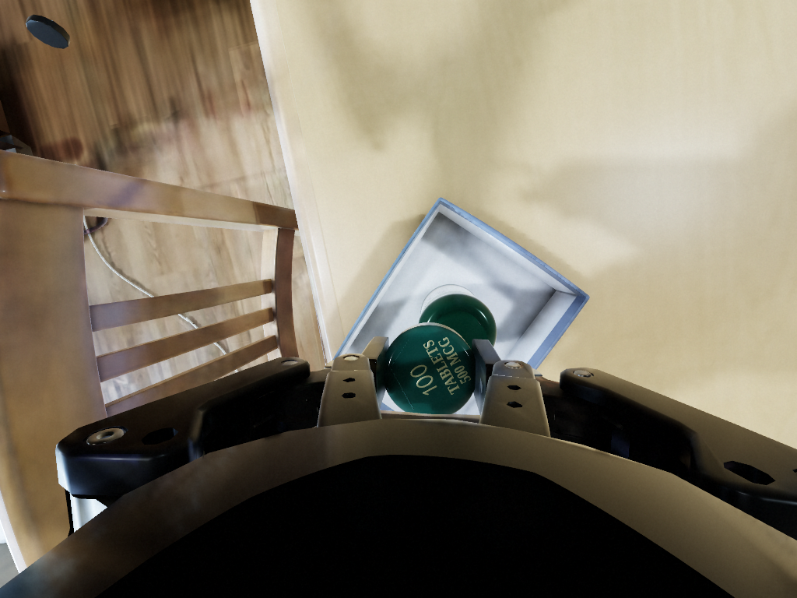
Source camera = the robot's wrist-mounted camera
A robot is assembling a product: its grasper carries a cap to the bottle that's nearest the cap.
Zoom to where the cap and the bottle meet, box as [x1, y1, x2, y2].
[330, 240, 500, 410]
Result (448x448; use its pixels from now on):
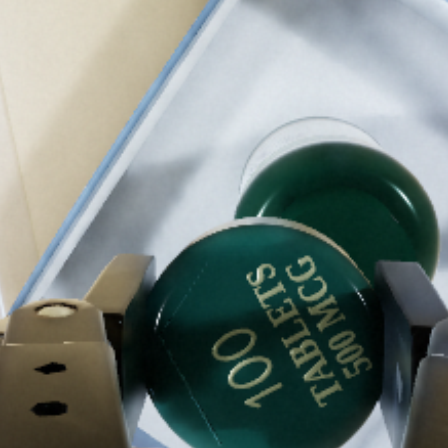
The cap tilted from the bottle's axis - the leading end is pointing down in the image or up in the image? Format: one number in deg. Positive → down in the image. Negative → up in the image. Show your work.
Leading end at (262, 326)
10 mm back along its center line: (262, 339)
If it were straight, that would be at (262, 345)
The difference has a component of 6.2 px up in the image
At about 5.78 px/mm, that's 6.2 / 5.78 = 1.1 mm
Its rear end leans asin(1.1 / 10) = 6° that way, so its leading end points down in the image
Final answer: 6
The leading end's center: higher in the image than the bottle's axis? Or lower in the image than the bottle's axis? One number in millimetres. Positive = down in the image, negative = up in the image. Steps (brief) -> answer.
Leading end at (262, 326), bottle at (343, 271)
Gap along the axis ≈ 34.7 mm
Pushed straight on, it lands at (263, 276)
Its miss has a component of 6.8 px down in the image
Scale that way ≈ 4.5 px/mm
Offset = 6.8 / 4.5 = 1.5 mm
Final answer: 1.5
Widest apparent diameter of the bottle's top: 147 px
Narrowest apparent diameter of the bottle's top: 140 px
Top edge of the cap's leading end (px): (264, 216)
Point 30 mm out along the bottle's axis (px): (358, 313)
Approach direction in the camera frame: [0.10, -0.12, 0.99]
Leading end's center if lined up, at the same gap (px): (360, 321)
